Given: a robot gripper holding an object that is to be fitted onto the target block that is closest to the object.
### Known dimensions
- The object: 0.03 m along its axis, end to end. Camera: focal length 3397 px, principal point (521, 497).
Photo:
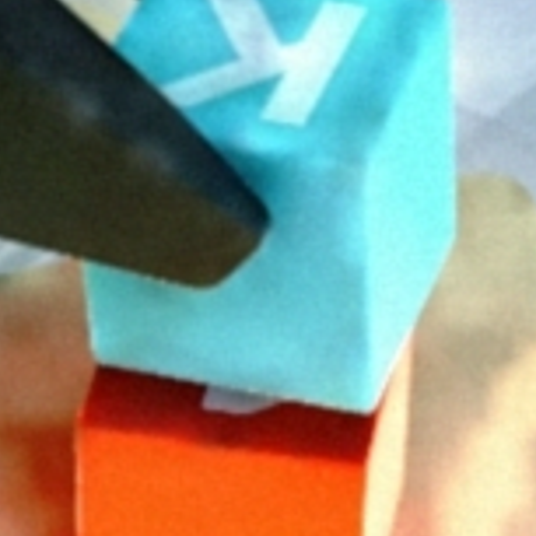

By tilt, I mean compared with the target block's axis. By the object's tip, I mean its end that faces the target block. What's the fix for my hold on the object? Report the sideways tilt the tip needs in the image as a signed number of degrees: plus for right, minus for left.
-4°
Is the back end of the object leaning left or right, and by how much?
Left, 4°
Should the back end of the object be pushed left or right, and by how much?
Right, 4°
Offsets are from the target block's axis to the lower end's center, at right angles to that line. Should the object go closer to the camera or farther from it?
Closer
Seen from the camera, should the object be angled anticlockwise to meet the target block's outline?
Yes
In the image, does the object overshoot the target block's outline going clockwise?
Yes.
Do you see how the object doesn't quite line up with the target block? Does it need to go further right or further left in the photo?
It needs to go further left.
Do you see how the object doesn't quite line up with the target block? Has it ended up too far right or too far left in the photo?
It's ended up too far right.
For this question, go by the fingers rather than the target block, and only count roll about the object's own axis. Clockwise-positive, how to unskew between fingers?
+2°
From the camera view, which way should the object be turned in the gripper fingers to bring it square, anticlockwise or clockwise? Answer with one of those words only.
clockwise
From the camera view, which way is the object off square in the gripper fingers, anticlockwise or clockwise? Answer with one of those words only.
anticlockwise
